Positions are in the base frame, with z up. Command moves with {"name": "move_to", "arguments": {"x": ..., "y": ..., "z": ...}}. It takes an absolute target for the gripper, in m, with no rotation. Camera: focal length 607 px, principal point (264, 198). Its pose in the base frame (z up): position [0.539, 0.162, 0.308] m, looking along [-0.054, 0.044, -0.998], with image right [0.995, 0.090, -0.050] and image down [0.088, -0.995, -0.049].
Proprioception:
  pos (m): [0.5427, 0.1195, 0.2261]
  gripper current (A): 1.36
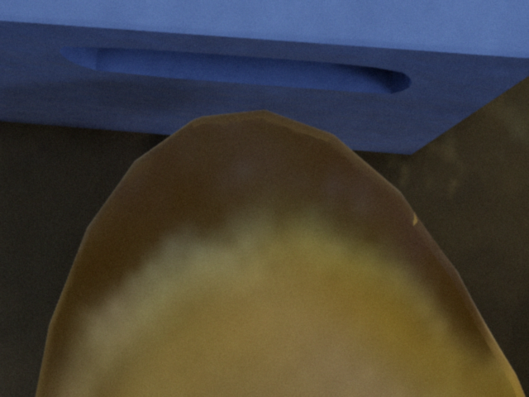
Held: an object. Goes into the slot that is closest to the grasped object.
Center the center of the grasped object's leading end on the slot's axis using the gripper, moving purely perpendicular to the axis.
{"name": "move_to", "arguments": {"x": 0.5422, "y": 0.1195, "z": 0.2235}}
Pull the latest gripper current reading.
1.36 A
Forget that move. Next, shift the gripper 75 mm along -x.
{"name": "move_to", "arguments": {"x": 0.4677, "y": 0.1195, "z": 0.2261}}
